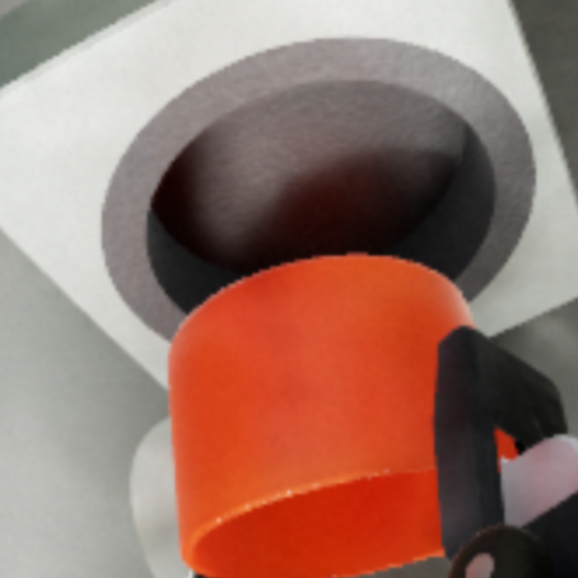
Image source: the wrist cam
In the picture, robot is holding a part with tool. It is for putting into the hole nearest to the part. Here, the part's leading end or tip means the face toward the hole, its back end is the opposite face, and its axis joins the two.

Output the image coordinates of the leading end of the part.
(317, 335)
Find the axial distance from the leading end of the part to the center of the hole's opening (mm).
5.4 mm
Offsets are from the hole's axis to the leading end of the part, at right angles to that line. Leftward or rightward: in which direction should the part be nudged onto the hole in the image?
Rightward
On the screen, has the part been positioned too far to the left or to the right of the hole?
It has been positioned too far to the left.
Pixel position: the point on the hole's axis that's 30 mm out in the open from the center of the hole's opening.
(367, 381)
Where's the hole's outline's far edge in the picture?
(351, 338)
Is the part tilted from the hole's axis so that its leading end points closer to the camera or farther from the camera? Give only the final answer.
Closer
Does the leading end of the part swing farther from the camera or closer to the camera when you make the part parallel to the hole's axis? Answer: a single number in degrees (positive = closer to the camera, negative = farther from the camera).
-10.3
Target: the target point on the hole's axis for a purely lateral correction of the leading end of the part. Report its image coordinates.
(332, 253)
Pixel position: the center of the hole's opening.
(325, 230)
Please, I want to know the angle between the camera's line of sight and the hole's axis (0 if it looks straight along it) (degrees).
44.5 deg
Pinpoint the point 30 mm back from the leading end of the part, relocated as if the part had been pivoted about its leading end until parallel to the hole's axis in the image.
(355, 487)
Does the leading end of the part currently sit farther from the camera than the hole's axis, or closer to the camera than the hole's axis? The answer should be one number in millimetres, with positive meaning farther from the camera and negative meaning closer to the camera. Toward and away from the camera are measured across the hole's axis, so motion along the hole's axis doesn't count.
18.1
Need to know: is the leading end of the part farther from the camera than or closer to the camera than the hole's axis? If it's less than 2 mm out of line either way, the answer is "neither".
Farther
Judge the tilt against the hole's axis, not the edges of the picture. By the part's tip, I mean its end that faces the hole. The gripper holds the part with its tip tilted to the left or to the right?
The tip is tilted to the right.
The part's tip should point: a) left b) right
a
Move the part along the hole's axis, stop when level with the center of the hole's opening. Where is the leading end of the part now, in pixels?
(311, 311)
